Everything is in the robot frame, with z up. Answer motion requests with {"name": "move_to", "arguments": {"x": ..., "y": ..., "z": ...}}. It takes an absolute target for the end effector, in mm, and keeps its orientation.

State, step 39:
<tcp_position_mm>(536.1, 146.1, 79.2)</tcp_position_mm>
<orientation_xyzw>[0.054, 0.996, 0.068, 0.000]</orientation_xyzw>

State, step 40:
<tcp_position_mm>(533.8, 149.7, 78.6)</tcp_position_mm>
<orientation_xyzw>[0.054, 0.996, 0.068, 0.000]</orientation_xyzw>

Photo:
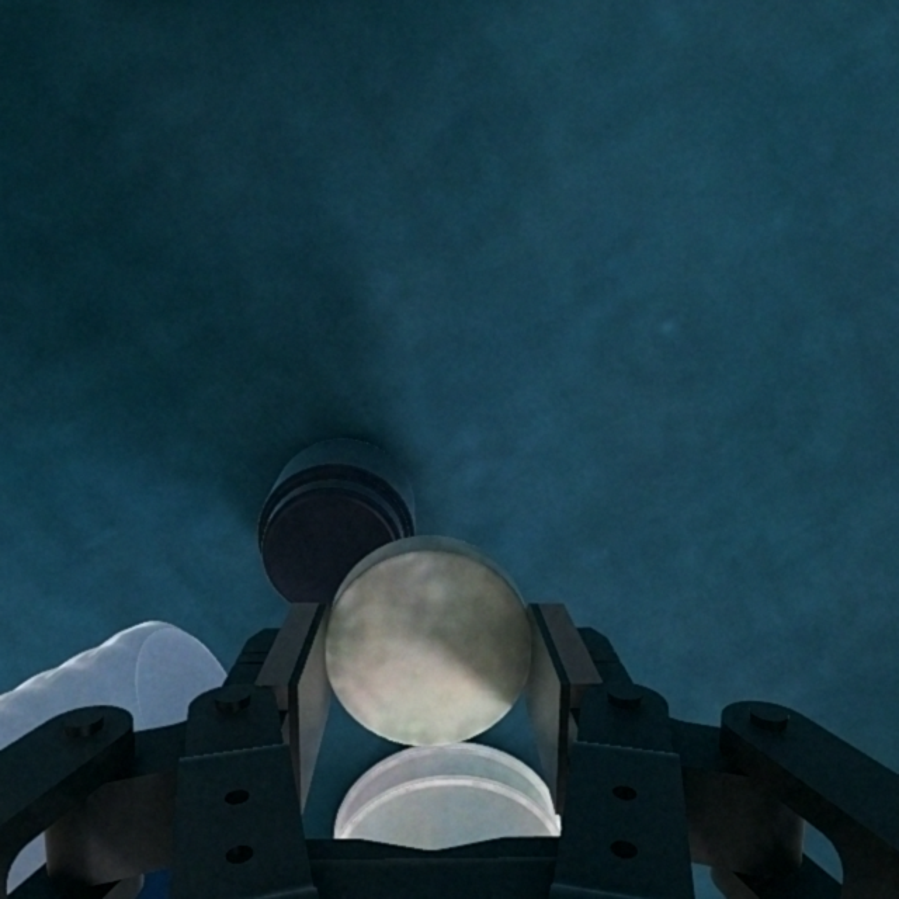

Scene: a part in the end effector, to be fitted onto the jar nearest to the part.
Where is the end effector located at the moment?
(533.8, 149.7, 78.6)
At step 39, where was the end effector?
(536.1, 146.1, 79.2)
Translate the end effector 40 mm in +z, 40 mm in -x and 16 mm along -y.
{"name": "move_to", "arguments": {"x": 493.8, "y": 133.7, "z": 118.6}}
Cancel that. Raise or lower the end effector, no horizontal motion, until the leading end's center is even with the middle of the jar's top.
{"name": "move_to", "arguments": {"x": 533.8, "y": 149.7, "z": 44.0}}
